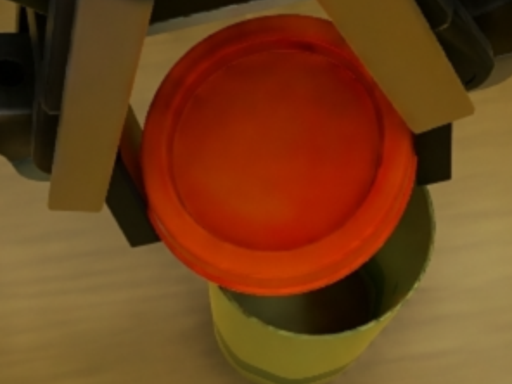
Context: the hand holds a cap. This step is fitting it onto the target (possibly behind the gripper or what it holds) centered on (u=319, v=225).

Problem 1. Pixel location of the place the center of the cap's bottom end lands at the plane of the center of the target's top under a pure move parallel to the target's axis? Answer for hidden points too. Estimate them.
(278, 185)
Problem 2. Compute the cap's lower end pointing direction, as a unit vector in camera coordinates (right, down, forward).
[0.11, 0.18, 0.98]
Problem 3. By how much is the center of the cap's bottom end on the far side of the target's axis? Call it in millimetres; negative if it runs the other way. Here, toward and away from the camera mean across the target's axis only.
7.9
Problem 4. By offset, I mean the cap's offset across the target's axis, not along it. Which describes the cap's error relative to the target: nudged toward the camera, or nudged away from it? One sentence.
It's nudged away from the camera.
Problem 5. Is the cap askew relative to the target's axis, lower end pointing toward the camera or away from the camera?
Away
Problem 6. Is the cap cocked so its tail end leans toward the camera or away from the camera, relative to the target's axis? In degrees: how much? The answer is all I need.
6° toward
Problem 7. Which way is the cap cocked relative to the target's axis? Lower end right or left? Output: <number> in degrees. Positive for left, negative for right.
-5
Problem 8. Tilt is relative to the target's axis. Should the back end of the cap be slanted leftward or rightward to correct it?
It should be slanted rightward.
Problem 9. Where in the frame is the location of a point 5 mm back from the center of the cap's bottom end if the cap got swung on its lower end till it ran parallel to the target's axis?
(279, 144)
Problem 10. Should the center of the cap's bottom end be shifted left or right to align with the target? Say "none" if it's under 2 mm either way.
Right
